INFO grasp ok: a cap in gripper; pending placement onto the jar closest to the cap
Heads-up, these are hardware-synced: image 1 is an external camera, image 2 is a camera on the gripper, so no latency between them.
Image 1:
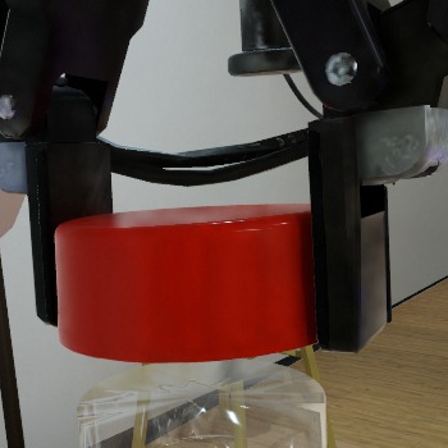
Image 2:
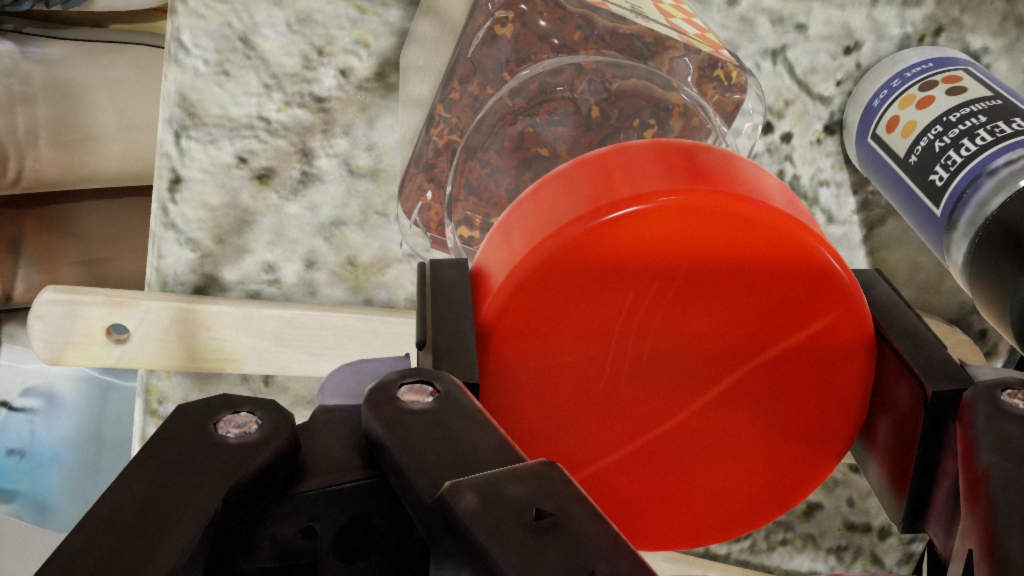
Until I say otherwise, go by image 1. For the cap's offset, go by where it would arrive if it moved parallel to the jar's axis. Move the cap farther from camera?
Yes
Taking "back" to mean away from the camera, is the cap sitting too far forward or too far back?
too far forward
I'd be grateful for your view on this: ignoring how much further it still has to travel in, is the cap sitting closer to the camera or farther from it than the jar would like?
closer
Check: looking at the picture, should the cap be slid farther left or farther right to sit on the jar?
Farther left
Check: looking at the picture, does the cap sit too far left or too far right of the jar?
Too far right
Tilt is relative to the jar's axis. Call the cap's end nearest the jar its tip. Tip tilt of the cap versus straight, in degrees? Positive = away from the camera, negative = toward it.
-4°
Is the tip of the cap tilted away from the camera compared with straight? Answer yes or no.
no
